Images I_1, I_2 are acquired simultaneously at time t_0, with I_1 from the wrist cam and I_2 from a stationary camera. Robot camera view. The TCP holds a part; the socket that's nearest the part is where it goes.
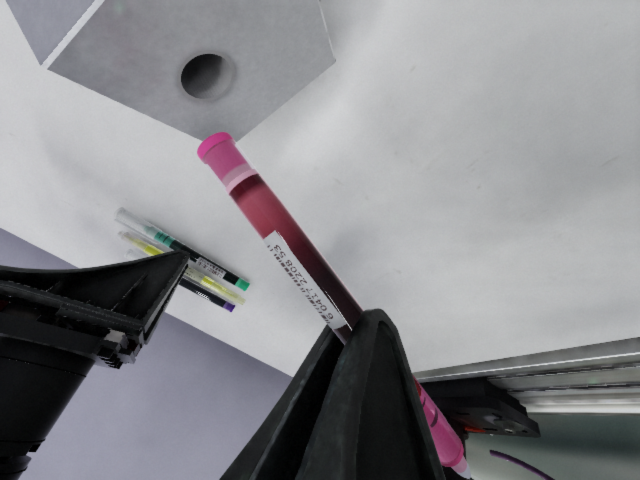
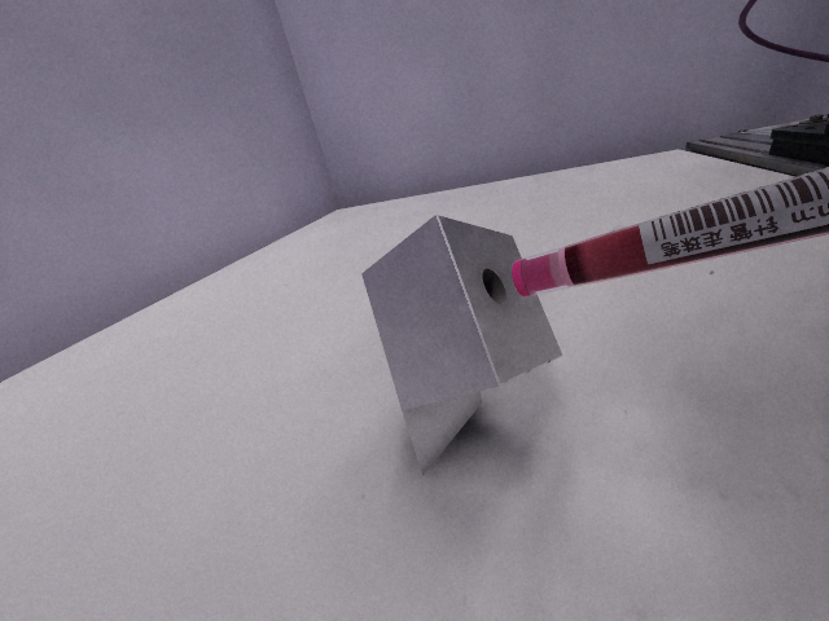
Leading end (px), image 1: [212, 143]
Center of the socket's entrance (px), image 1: [207, 78]
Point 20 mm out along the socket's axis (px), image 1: [249, 148]
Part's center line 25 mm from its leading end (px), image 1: [273, 222]
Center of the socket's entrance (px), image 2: [494, 286]
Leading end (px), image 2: [518, 279]
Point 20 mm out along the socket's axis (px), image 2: [557, 254]
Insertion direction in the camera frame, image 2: [-0.67, 0.37, 0.65]
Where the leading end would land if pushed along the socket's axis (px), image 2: [483, 296]
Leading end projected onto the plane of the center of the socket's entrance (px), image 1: [192, 107]
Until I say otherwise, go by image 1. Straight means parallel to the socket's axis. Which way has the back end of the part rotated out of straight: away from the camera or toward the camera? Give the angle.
Away from the camera, 9.4°
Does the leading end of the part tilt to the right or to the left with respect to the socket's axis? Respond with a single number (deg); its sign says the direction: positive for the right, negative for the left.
-7.3
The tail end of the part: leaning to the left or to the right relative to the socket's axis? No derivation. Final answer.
Right
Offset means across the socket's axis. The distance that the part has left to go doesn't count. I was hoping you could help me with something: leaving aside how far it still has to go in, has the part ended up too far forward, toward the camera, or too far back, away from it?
back
